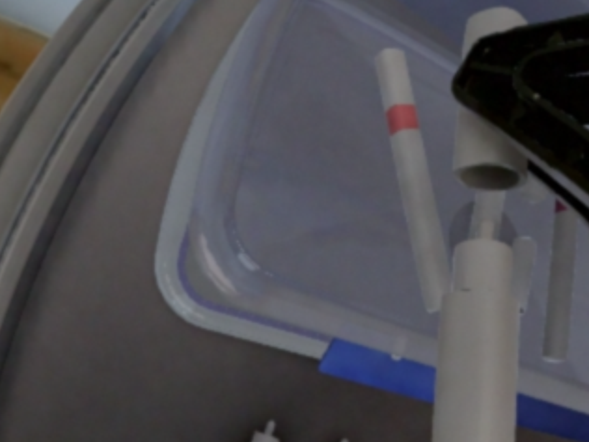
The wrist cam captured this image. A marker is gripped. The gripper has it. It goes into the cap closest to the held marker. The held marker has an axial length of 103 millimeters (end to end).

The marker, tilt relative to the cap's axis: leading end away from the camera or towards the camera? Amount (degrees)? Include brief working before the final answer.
If it were straight, the marker would be seen about 70° from end-on
It's seen about 65° from end-on
Its rear end leans 70 - 65 = 5° towards the camera, so its leading end points away from the camera
Answer: away, 5°
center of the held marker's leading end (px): (485, 218)
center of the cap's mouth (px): (489, 177)
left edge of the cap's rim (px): (459, 176)
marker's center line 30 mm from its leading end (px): (476, 383)
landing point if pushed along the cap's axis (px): (487, 178)
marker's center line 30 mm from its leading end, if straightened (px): (477, 384)
